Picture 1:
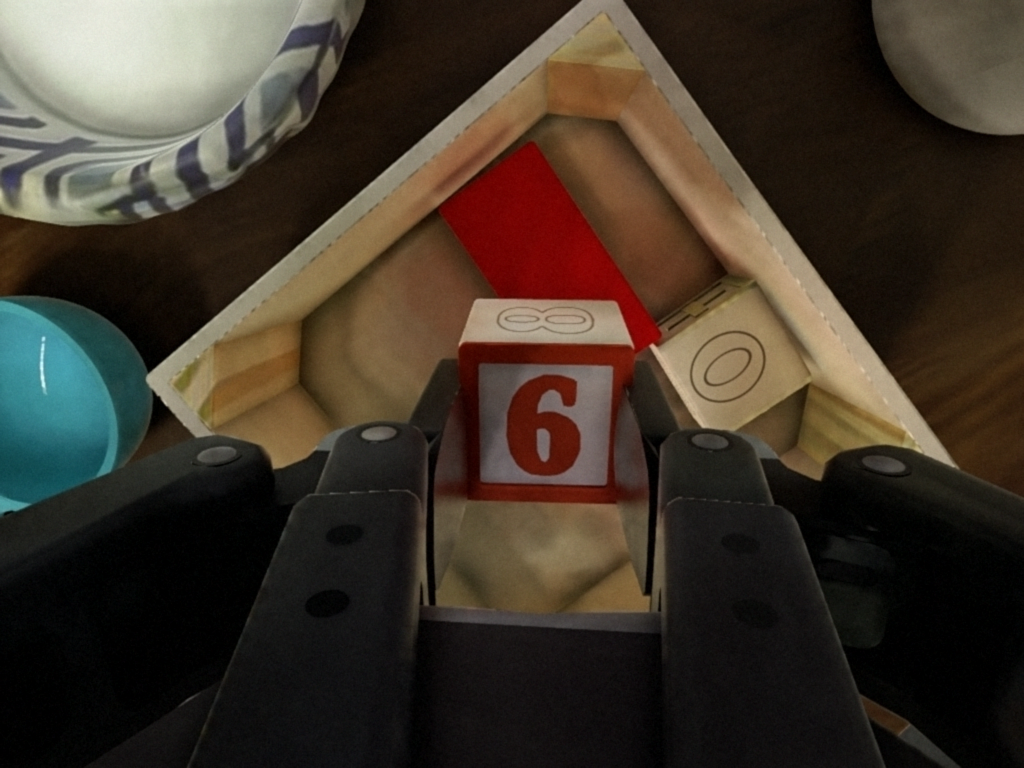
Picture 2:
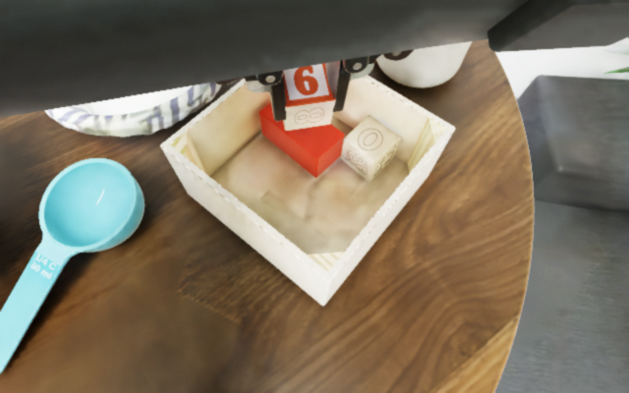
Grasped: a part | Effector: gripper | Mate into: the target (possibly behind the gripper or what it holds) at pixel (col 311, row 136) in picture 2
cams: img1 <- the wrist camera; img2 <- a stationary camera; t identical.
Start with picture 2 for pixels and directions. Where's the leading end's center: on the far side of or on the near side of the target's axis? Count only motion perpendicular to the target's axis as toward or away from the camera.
Far side
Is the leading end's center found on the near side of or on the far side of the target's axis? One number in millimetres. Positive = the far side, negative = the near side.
15
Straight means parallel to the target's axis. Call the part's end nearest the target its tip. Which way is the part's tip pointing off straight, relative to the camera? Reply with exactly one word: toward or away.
away
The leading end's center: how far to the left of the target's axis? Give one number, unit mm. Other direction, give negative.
5
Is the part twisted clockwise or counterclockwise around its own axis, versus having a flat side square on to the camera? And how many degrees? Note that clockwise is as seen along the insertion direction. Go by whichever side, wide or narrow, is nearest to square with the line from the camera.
Counterclockwise, 13.8°
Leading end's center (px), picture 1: (544, 367)
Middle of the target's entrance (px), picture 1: (551, 430)
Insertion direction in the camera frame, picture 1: [0.05, -0.19, 0.98]
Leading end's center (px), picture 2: (303, 107)
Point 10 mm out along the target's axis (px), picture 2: (311, 126)
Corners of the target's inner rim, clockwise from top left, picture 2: (169, 145), (299, 39), (447, 127), (327, 272)
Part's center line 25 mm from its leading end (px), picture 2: (305, 84)
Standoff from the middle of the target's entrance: 9 mm
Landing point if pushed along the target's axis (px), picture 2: (303, 116)
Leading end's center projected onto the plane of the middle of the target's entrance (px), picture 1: (544, 360)
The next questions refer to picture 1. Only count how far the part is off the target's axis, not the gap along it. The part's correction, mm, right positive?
2 mm
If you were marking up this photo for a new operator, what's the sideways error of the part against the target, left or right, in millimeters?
Left, 2 mm
